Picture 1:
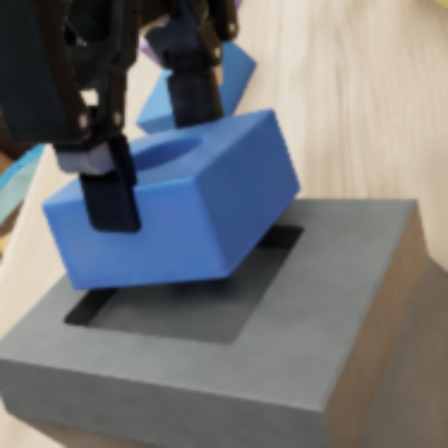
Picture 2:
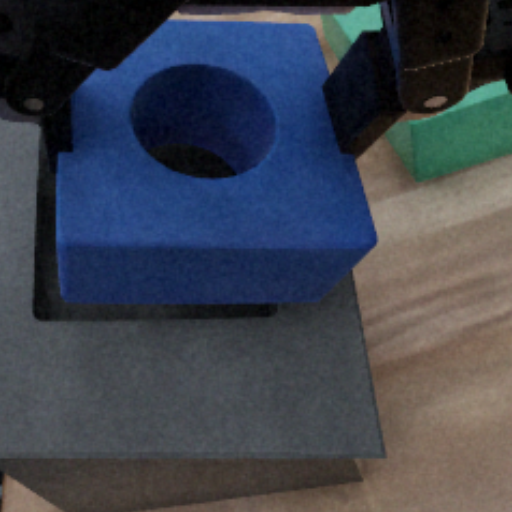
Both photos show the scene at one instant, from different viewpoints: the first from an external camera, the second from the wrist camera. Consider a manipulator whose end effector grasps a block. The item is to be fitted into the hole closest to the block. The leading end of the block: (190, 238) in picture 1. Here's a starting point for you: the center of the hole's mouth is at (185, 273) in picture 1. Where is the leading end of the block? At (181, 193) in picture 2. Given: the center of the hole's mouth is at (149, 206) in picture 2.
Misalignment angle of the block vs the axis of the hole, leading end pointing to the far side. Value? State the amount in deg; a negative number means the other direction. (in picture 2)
-9
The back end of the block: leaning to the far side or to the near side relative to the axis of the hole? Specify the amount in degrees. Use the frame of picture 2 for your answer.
far side, 9 degrees
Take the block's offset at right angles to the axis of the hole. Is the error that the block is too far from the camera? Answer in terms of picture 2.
Yes
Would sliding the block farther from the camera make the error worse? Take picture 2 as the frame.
Yes
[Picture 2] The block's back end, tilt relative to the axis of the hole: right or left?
right
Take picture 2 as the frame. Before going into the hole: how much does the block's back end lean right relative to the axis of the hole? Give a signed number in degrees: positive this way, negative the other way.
3
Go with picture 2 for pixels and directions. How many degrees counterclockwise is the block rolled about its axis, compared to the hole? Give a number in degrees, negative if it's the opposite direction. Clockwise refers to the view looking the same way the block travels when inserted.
0
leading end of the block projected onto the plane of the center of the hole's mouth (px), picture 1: (196, 259)
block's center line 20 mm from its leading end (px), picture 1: (173, 194)
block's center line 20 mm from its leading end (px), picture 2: (191, 156)
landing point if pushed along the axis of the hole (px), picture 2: (178, 204)
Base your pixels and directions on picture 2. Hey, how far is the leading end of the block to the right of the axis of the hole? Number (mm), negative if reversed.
9.9
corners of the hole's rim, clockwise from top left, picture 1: (152, 221), (307, 226), (232, 345), (58, 324)
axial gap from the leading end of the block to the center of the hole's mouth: 10.1 mm
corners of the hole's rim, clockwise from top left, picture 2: (39, 112), (252, 104), (279, 318), (31, 321)
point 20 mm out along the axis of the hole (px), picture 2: (150, 181)
